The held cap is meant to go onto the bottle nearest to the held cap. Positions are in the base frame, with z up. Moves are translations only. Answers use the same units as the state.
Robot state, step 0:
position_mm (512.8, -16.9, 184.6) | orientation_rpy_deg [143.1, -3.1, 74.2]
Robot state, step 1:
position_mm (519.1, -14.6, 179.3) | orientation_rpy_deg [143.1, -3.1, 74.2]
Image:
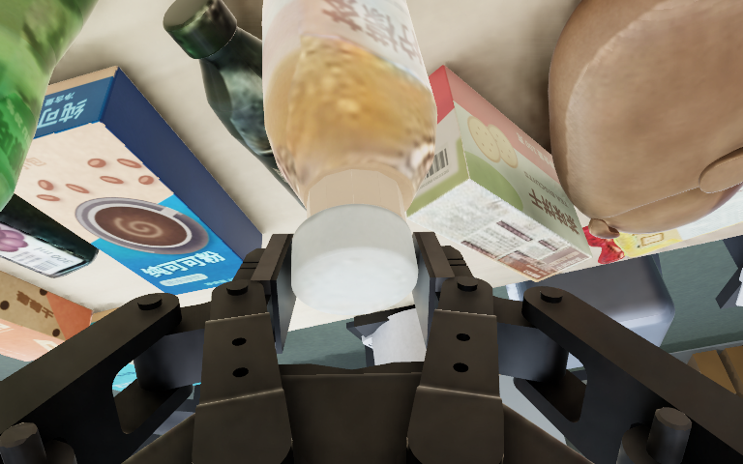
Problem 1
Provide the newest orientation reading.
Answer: [143.1, -3.1, 74.2]

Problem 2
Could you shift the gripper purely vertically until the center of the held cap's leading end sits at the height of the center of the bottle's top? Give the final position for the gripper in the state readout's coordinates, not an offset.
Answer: (519.1, -14.6, 174.4)

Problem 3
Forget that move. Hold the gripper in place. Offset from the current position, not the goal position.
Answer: (0.0, 0.0, 0.0)
